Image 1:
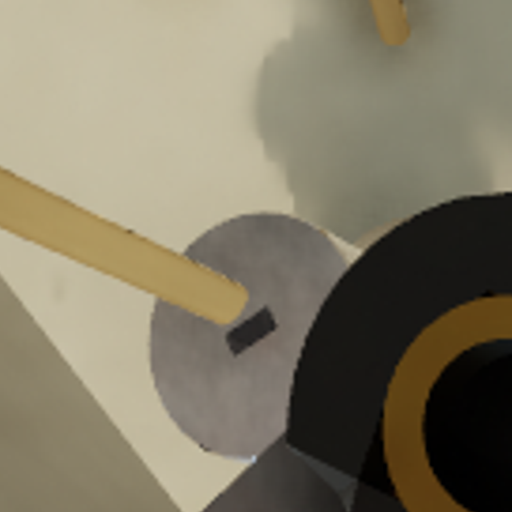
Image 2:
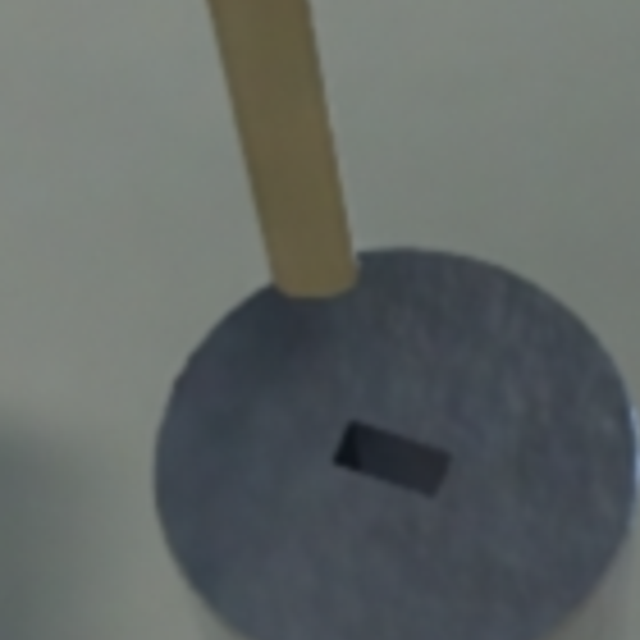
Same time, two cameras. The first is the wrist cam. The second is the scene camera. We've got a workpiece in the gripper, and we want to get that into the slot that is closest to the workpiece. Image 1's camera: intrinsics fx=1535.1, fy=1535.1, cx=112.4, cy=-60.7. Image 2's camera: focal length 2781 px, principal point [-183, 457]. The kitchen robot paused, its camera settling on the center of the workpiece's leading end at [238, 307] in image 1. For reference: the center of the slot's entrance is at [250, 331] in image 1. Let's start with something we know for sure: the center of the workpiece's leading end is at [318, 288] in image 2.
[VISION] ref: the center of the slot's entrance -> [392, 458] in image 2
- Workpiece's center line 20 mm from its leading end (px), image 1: [147, 265]
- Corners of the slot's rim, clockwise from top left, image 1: [223, 335], [267, 305], [278, 327], [233, 357]
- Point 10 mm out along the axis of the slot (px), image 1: [208, 313]
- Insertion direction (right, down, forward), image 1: [0.55, 0.39, 0.74]
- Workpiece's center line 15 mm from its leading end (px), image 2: [291, 154]
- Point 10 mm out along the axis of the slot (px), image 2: [384, 391]
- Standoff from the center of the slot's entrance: 1.37 cm
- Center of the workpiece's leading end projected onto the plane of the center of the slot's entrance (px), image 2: [334, 386]
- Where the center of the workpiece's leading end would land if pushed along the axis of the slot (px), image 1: [296, 332]
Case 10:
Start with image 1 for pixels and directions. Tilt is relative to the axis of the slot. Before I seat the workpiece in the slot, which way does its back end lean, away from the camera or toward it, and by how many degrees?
Toward the camera, by 2 degrees.
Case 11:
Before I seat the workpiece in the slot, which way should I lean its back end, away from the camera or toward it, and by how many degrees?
Away from the camera, by 2 degrees.
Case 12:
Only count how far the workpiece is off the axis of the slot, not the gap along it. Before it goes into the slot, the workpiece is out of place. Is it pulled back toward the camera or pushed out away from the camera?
Pulled back
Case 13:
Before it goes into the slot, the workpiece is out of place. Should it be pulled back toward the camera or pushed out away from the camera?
Pushed out
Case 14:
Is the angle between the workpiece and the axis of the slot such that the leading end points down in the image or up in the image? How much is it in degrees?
1° down
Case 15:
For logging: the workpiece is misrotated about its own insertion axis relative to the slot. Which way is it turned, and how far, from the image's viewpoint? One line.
counterclockwise 25 degrees
